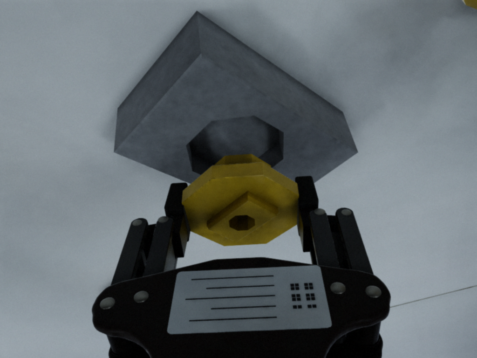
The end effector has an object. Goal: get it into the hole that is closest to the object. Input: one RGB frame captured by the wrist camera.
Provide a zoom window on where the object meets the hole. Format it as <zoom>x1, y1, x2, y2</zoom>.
<zoom>150, 100, 340, 290</zoom>
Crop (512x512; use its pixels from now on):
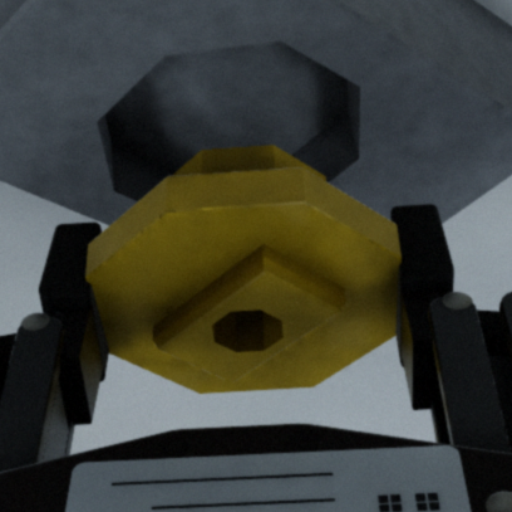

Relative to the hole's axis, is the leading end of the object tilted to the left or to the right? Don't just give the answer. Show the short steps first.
Leading end at [243, 203]
20 mm back along its center line: [246, 298]
If it were straight, that would be at [258, 301]
The difference has a component of 10.9 px to the left
At about 6.29 px/mm, that's 10.9 / 6.29 = 1.7 mm
Its tail end leans asin(1.7 / 20) = 5° that way, so its leading end points to the right
=> Right

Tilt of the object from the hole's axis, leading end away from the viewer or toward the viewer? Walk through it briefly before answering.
Leading end at [243, 203]
20 mm back along its center line: [246, 298]
If it were straight, that would be at [258, 301]
The difference has a component of 4.3 px toward the viewer
At about 3.52 px/mm, that's 4.3 / 3.52 = 1.2 mm
Its tail end leans asin(1.2 / 20) = 3° that way, so its leading end points away from the viewer
=> Away

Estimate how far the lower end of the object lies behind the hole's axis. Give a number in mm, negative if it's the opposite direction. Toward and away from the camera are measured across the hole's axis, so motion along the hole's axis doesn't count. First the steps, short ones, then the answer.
Leading end at [243, 203], hole at [232, 140]
Gap along the axis ≈ 16.7 mm
Pushed straight in, it lands at [233, 131]
Its miss has a component of 9.3 px toward the viewer
Scale that way ≈ 3.73 px/mm
Offset = 9.3 / 3.73 = 2.5 mm
=> -2.5

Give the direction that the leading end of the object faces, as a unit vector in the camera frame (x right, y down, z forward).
[-0.02, -0.75, 0.66]

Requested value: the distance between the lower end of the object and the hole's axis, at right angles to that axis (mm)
2.5
